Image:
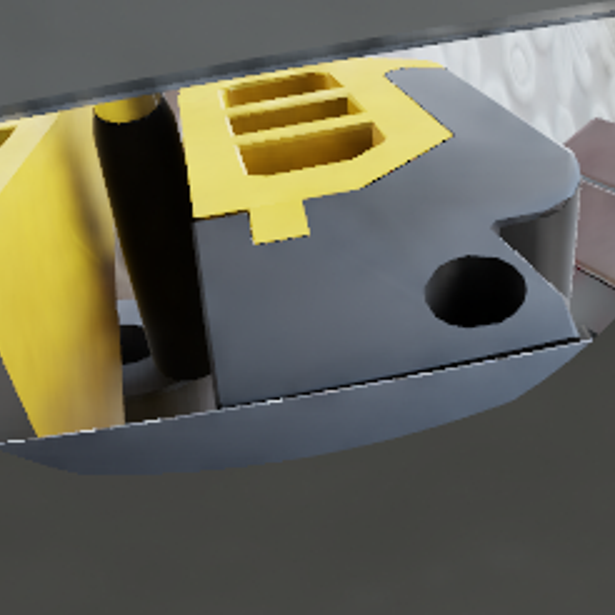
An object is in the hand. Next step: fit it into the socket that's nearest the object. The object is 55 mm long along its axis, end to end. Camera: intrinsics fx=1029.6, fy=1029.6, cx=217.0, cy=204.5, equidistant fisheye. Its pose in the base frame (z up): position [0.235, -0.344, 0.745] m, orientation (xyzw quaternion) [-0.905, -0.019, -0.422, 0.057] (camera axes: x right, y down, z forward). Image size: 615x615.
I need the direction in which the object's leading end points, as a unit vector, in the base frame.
[0.64, -0.68, -0.35]

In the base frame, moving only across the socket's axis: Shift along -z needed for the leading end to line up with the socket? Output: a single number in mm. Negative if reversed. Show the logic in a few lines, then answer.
Move right ≈ -9.5 mm, along [0.69, 0.09, 0.72]
Move farther from the camera ≈ 7.7 mm, along [0.61, 0.47, -0.64]
z: -9.5 × 0.72 + 7.7 × -0.64 = -11.8 mm
Answer: +11.8

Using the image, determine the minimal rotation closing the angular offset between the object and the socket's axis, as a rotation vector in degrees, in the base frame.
[-7, 2, -17]

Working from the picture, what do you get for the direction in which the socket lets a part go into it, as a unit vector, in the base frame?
[0.40, -0.88, -0.27]

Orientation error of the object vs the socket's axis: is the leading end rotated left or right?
right

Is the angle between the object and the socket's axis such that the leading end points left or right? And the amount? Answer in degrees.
7 degrees right

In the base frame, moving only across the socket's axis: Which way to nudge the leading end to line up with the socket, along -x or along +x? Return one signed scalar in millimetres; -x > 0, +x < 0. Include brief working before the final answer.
Move right ≈ -9.5 mm, along [0.69, 0.09, 0.72]
Move farther from the camera ≈ 7.7 mm, along [0.61, 0.47, -0.64]
x: -9.5 × 0.69 + 7.7 × 0.61 = -1.9 mm
Answer: +1.9

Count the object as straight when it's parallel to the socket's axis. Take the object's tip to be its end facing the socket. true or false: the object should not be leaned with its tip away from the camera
true

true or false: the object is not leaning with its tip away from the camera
false

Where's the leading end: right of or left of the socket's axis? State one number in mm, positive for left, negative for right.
-9.5

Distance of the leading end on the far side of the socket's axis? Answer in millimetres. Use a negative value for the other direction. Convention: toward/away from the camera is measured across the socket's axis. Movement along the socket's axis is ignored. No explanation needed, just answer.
-7.7

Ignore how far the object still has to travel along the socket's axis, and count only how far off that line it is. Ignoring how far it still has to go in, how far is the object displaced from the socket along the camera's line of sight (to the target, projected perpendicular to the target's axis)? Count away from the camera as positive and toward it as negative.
-7.7 mm
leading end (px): (189,350)
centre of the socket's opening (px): (119,344)
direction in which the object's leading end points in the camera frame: [0.15, 0.76, 0.63]
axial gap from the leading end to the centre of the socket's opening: 2.2 mm
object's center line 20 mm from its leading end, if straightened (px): (178,210)
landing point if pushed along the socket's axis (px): (191,364)
